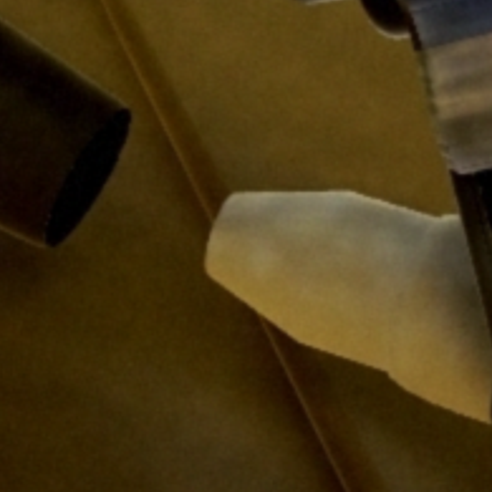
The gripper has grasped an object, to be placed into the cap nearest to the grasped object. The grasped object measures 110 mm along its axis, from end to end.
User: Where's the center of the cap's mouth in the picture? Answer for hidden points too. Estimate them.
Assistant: [85, 177]
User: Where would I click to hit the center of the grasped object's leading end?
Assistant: [223, 234]
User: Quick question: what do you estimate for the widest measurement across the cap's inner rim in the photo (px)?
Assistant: 159
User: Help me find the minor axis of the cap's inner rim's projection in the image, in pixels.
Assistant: 37
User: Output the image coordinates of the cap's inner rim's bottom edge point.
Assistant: [45, 246]
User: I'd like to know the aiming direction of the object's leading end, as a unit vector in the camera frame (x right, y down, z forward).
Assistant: [-0.87, -0.30, 0.40]
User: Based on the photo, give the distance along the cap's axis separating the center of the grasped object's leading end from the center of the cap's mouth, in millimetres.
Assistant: 13
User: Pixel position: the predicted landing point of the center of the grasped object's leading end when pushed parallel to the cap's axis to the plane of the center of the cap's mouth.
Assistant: [106, 167]
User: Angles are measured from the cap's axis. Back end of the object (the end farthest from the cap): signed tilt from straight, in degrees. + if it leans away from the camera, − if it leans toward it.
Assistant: -7°
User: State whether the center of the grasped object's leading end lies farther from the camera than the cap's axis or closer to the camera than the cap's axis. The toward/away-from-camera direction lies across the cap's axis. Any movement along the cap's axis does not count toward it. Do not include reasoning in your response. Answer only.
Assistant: Farther
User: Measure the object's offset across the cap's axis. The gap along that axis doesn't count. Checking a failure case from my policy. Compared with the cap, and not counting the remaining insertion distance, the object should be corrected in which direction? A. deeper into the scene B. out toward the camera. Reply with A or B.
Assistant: B
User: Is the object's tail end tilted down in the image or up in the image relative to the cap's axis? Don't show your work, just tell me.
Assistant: Up
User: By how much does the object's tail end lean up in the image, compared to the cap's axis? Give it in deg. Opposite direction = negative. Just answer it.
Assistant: 12
